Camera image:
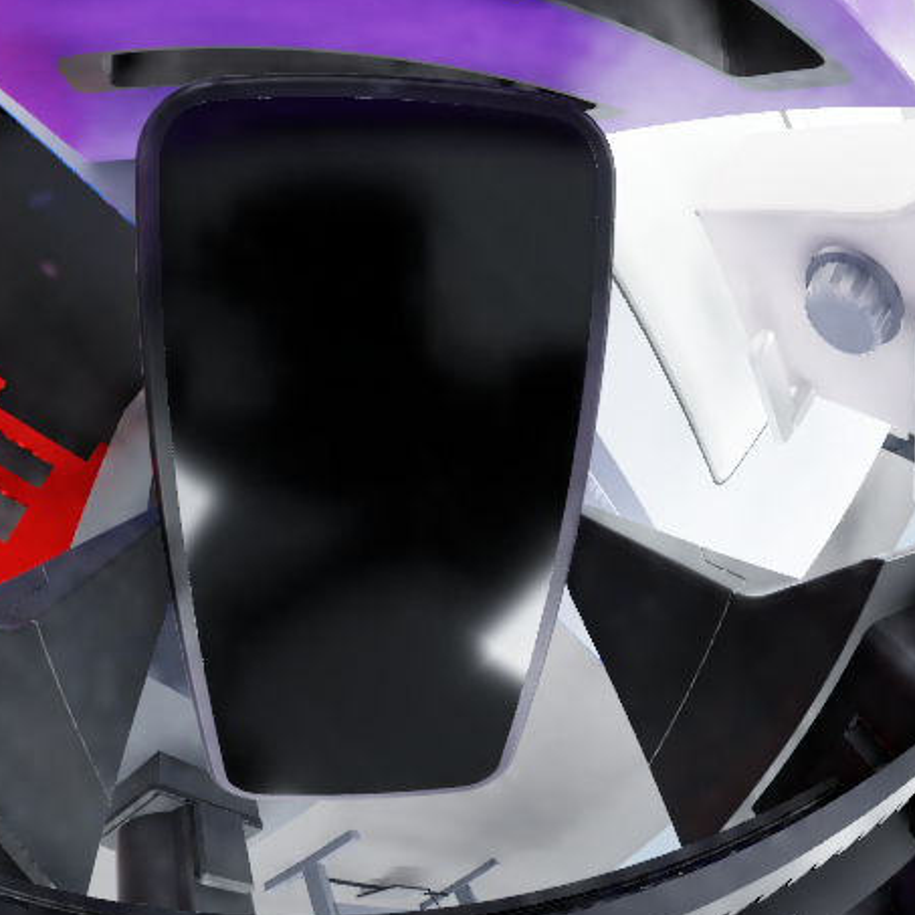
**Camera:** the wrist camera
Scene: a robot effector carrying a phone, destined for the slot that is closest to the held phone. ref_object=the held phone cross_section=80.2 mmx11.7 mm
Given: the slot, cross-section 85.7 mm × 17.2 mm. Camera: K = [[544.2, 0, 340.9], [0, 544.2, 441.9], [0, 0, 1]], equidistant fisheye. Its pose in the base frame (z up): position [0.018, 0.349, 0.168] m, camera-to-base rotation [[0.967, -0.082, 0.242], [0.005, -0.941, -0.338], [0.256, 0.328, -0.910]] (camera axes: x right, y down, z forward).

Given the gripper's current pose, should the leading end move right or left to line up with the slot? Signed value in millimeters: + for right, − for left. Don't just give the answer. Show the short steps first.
Leading end at (385, 81), slot at (369, 74)
Gap along the axis ≈ 1.7 mm
Pushed straight in, it lands at (385, 72)
Its miss has a component of 15.8 px right
Scale that way ≈ 6.07 px/mm
Offset = 15.8 / 6.07 = 2.6 mm
Answer: -2.6

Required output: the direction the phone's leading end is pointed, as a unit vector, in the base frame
[0.01, 1.00, -0.01]

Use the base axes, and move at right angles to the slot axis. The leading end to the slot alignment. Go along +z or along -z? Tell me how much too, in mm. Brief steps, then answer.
Move right ≈ -2.6 mm, along [0.95, 0.00, 0.32]
Move farther from the camera ≈ 1.1 mm, along [0.32, 0.00, -0.95]
z: -2.6 × 0.32 + 1.1 × -0.95 = -1.9 mm
Answer: -z, 1.9 mm

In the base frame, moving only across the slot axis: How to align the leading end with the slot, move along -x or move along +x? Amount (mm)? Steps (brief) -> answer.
Move right ≈ -2.6 mm, along [0.95, 0.00, 0.32]
Move farther from the camera ≈ 1.1 mm, along [0.32, 0.00, -0.95]
x: -2.6 × 0.95 + 1.1 × 0.32 = -2.1 mm
Answer: -x, 2.1 mm

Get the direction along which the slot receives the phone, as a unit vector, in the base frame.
[0.00, 1.00, 0.00]

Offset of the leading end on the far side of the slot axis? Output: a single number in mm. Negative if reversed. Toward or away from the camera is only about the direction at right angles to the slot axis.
-1.1

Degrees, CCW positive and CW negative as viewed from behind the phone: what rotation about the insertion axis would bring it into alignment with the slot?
-12°

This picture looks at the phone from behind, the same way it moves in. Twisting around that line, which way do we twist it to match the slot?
Clockwise.

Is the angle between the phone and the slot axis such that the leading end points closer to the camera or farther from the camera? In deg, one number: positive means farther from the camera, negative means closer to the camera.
0
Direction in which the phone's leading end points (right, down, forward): [0.01, -0.94, -0.33]
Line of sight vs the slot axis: 71°
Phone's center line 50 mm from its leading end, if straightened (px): (381, 373)
